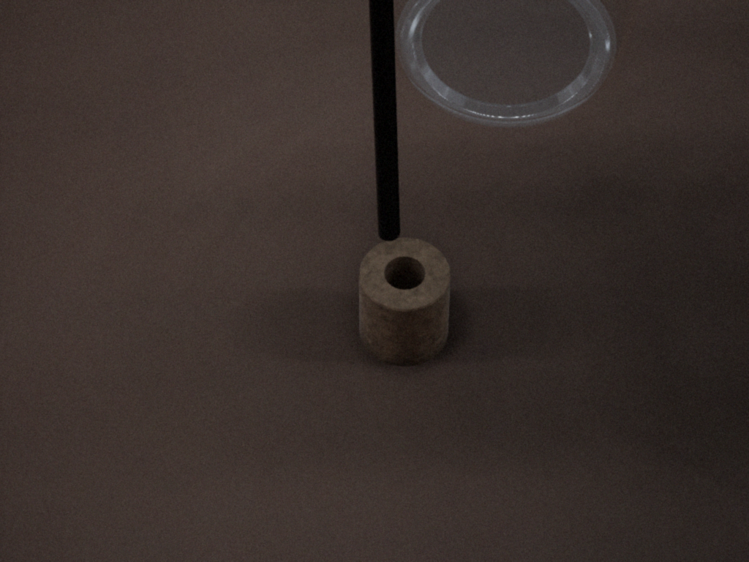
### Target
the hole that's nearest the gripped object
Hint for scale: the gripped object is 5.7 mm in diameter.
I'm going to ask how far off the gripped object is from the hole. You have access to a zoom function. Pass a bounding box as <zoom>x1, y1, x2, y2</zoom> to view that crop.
<zoom>280, 170, 460, 350</zoom>
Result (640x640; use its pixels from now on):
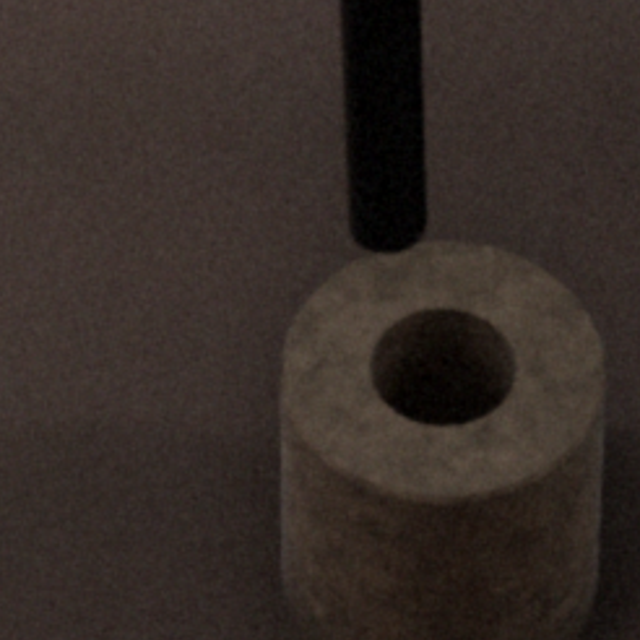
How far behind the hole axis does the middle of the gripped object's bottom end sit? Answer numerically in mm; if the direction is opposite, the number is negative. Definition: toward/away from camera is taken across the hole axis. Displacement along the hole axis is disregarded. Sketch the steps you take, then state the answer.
Lower end at (387, 223), hole at (443, 367)
Gap along the axis ≈ 15.3 mm
Pushed straight in, it lands at (386, 348)
Its miss has a component of 18.3 px away from the viewer
Scale that way ≈ 10.62 px/mm
Offset = 18.3 / 10.62 = 1.7 mm
Answer: 1.7
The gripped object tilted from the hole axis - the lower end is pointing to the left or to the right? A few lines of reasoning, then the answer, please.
Lower end at (387, 223)
10 mm back along its center line: (384, 136)
If it were straight, that would be at (388, 139)
The difference has a component of 3.7 px to the left
At about 13.7 px/mm, that's 3.7 / 13.7 = 0.3 mm
Its upper end leans asin(0.3 / 10) = 2° that way, so its lower end points to the right
Answer: right
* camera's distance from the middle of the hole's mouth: 65.8 cm
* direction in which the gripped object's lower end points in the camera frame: [0.03, 0.62, 0.78]
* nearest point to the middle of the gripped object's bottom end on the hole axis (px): (445, 242)
